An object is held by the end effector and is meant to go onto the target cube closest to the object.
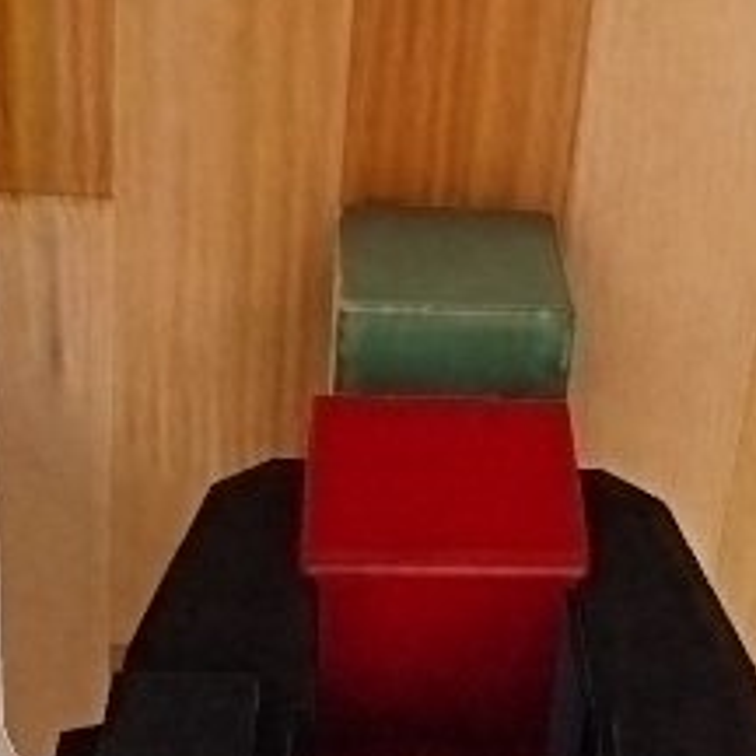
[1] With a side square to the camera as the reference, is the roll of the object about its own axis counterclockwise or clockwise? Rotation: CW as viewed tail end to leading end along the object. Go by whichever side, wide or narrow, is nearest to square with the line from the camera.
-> clockwise

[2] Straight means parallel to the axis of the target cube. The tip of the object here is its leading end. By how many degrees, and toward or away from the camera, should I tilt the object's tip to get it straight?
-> 3 degrees, away from the camera.

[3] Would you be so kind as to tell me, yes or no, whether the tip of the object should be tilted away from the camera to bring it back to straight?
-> Yes

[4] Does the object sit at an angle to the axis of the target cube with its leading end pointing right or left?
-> right

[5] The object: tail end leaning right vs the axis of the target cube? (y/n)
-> no

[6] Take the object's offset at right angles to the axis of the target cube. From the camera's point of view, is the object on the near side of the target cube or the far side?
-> The near side.

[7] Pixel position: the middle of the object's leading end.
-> (433, 498)

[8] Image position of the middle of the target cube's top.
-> (450, 412)

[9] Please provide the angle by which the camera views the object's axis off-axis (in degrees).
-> 38

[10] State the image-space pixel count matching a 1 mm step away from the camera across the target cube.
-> 6.8

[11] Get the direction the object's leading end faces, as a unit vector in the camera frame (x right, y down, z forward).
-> [-0.08, -0.51, 0.86]

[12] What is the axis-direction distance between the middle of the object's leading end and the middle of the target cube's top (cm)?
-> 2.20

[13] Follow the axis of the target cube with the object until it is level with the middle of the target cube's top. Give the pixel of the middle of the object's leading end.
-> (426, 397)

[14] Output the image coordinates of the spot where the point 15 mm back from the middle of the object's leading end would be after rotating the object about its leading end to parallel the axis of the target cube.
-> (439, 579)

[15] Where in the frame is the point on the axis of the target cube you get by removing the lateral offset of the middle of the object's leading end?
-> (459, 513)
